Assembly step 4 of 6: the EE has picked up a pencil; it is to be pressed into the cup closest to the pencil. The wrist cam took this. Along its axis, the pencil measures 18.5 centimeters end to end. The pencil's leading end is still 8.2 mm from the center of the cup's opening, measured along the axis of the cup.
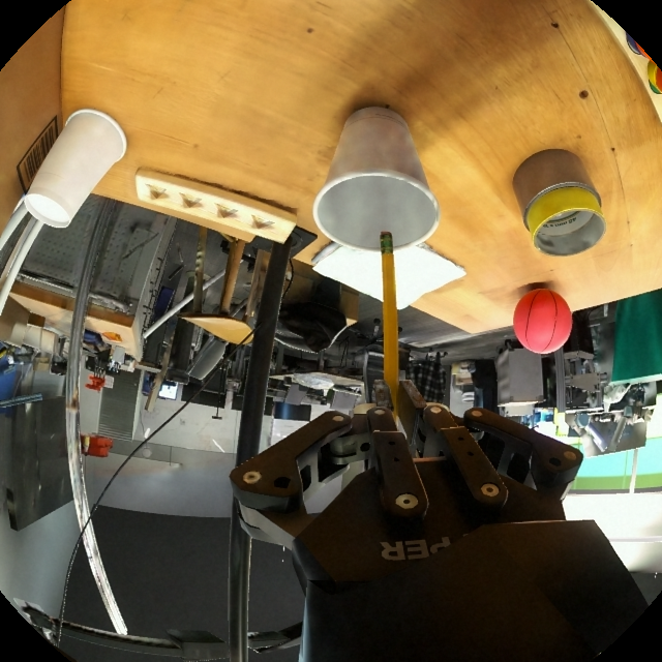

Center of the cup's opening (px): (376, 219)
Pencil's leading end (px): (385, 231)
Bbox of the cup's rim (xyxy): [317, 175, 436, 250]
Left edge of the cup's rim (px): (317, 218)
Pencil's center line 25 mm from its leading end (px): (387, 264)
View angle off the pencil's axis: 59.2 degrees
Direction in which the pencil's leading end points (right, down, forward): [0.02, -0.98, 0.20]
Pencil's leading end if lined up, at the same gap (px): (376, 228)
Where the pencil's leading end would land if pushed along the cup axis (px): (385, 222)
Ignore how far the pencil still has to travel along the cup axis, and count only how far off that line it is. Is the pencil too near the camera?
No
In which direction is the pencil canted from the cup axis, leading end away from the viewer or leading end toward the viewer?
Toward
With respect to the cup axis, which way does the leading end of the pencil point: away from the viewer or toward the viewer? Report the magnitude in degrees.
5.6 degrees toward
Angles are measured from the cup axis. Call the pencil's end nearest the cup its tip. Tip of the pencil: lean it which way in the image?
Right
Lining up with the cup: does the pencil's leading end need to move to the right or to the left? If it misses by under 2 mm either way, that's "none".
Left
